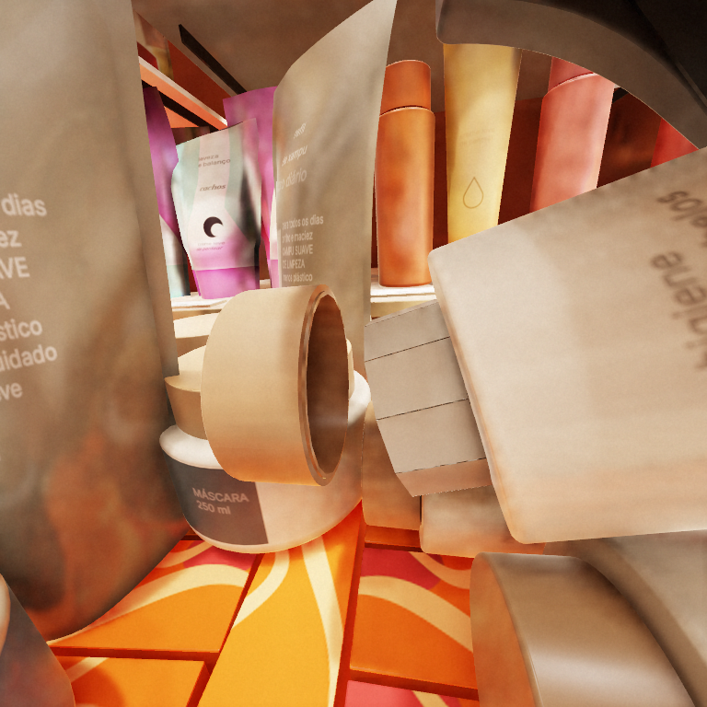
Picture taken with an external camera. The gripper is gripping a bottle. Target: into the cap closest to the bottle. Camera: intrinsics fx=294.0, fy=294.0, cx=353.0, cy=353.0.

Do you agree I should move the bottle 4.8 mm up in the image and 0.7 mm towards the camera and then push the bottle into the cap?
No. Tilt the bottle's back end 13° down in the image and 10° away from the camera, pivoting on its leading end. Then make that move, and slide it straight in.
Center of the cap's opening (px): [333, 381]
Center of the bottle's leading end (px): [395, 402]
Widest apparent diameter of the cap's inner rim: 177 px
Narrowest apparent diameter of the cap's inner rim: 42 px
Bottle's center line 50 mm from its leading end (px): [657, 340]
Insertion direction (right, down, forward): [-0.99, 0.03, 0.16]
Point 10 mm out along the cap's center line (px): [375, 381]
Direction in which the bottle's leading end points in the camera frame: [-0.92, 0.27, 0.29]
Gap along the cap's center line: 14.4 mm
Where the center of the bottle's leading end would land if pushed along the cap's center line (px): [334, 402]
